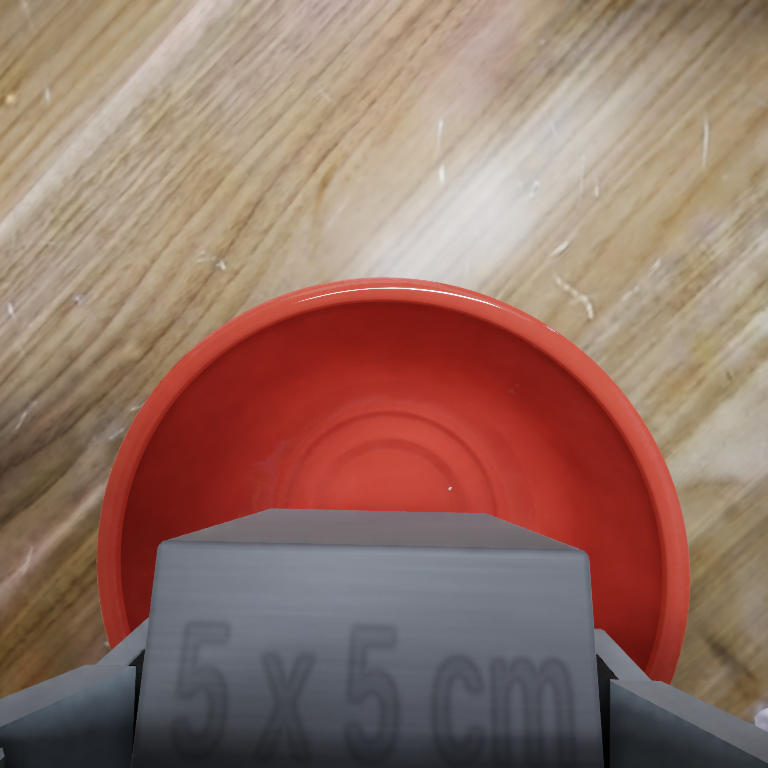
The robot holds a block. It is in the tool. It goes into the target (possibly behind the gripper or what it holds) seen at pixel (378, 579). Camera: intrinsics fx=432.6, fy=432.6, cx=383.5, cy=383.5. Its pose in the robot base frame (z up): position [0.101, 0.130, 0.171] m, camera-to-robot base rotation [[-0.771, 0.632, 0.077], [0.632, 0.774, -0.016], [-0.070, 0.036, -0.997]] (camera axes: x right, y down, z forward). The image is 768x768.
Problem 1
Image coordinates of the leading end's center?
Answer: (375, 630)
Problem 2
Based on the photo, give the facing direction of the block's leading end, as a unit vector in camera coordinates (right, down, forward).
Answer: [0.00, 0.20, 0.98]
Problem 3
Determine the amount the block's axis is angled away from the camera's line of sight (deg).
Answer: 18°
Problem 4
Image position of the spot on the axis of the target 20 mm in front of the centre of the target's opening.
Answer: (371, 621)
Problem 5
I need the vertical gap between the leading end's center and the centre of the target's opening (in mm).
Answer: 18.4 mm
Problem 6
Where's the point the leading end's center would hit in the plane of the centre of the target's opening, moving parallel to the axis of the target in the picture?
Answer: (381, 589)
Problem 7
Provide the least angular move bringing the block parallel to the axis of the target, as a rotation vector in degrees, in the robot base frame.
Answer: [-8, 12, 0]
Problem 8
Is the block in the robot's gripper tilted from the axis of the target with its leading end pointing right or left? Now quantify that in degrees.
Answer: left, 2°
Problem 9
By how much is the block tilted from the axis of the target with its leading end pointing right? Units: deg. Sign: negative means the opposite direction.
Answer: -2
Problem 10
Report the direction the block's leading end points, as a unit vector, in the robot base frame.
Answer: [0.20, 0.14, -0.97]
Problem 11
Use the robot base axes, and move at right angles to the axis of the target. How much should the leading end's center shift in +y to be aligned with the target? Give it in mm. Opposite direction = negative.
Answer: -2.8
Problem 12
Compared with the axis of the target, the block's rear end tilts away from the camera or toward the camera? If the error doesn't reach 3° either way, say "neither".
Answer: toward
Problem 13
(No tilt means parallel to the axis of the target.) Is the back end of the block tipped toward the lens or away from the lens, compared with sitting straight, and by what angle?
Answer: Toward the lens, 14°
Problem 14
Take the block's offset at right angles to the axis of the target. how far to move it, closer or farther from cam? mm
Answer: closer, 2.8 mm
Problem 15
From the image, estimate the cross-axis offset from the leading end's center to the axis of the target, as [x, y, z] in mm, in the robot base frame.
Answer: [-1.3, -2.8, 0.0]
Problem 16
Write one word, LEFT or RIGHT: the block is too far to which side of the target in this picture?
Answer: RIGHT
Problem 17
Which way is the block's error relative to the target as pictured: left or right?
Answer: Right
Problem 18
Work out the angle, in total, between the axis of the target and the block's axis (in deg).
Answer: 14°
